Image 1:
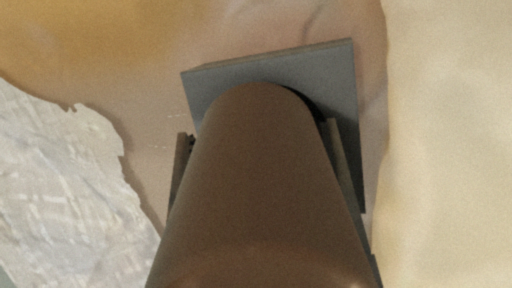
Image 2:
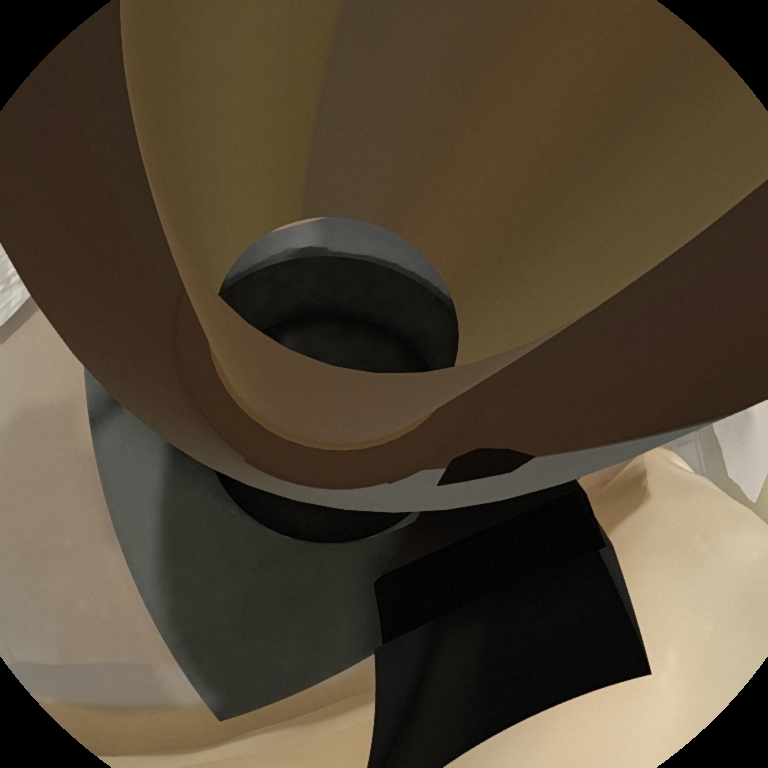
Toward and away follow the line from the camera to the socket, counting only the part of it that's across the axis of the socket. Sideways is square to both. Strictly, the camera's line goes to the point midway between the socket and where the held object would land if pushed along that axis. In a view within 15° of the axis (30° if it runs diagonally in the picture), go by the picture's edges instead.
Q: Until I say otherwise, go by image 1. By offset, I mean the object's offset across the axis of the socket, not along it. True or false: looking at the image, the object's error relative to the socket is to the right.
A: False

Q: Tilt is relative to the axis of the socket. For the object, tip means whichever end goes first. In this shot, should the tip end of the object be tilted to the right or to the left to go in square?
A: It should be tilted to the right.

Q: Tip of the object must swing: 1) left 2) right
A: 2
